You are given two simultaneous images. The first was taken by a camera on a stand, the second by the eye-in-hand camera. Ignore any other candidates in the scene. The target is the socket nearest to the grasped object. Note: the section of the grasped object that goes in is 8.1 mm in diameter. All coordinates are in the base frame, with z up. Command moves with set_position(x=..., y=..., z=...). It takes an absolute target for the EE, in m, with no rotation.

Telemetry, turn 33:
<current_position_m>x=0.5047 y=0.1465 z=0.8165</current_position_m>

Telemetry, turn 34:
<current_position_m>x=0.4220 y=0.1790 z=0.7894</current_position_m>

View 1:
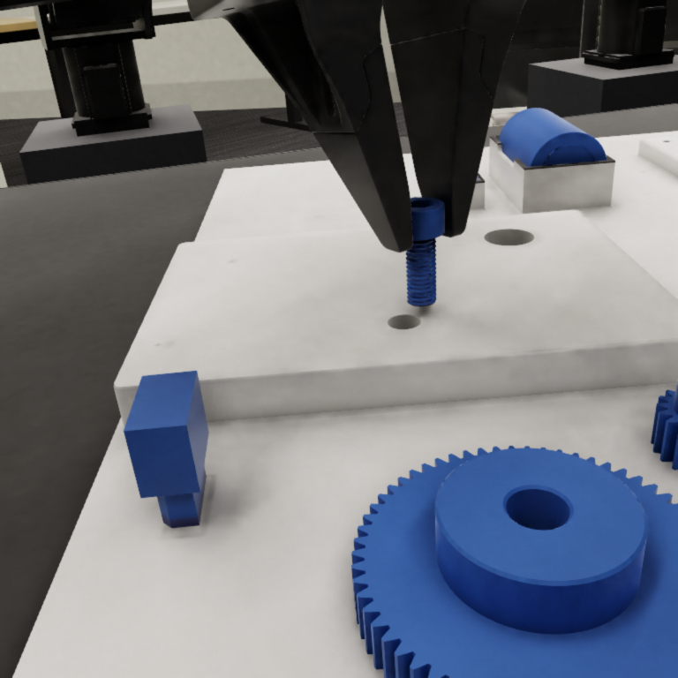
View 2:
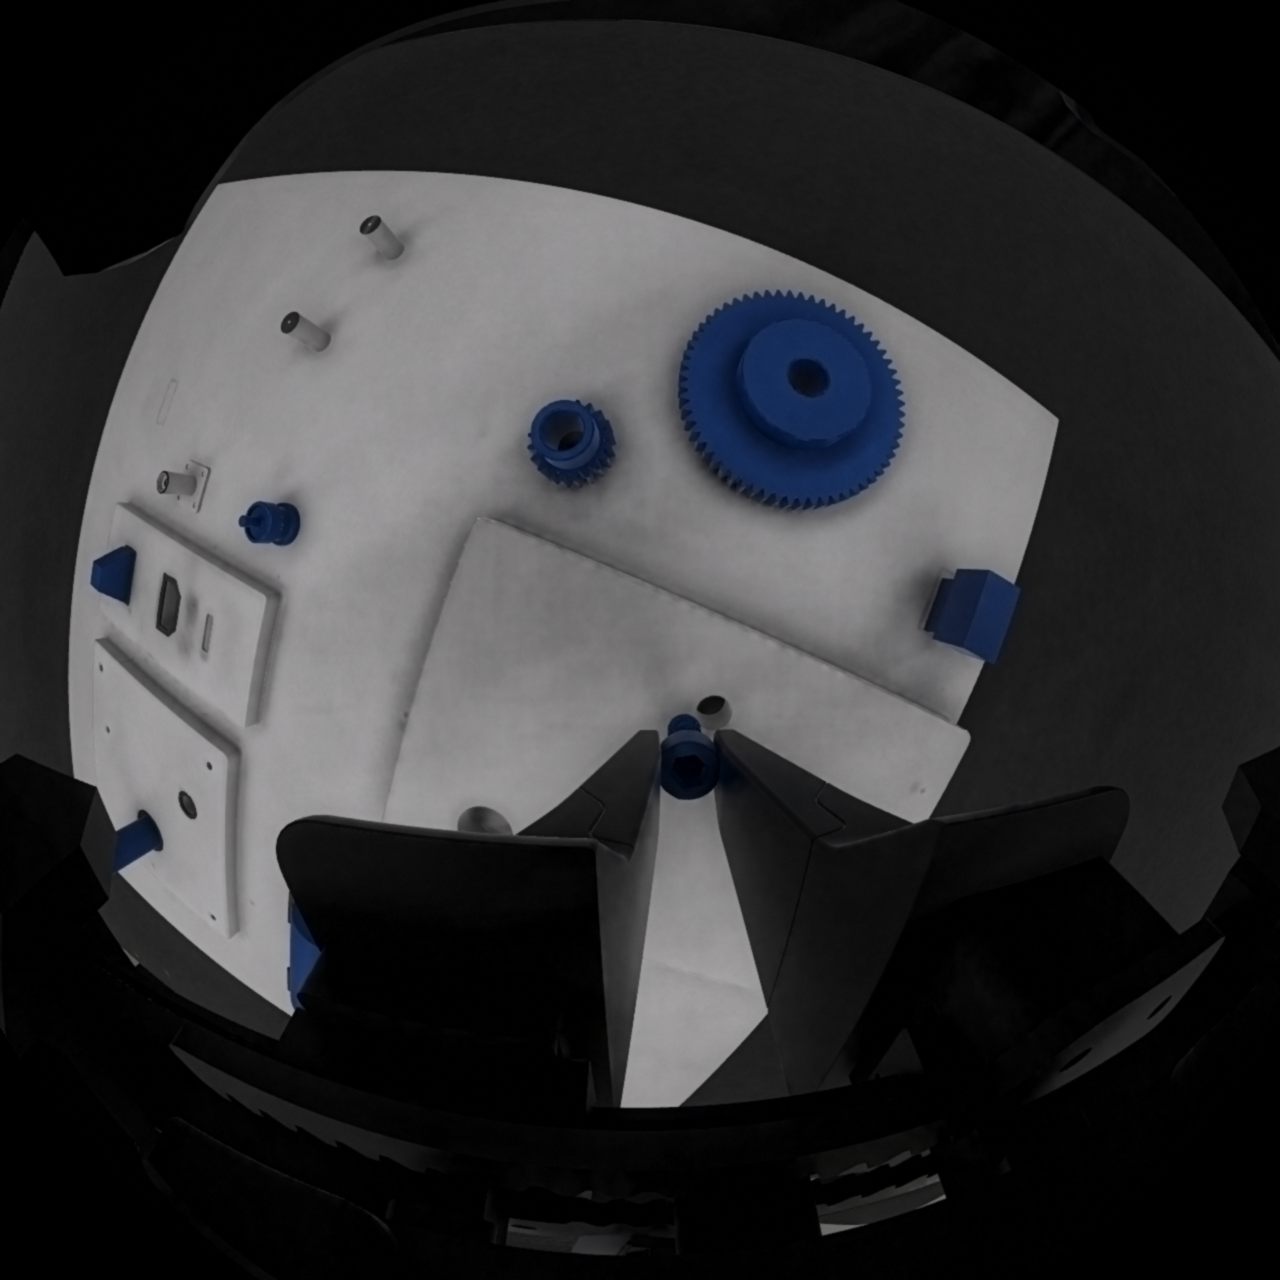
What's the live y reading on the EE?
0.1790
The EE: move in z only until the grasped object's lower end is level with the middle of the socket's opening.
set_position(x=0.4220, y=0.1790, z=0.7866)
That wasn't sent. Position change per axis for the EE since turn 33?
x=-0.0827 y=0.0325 z=-0.0271
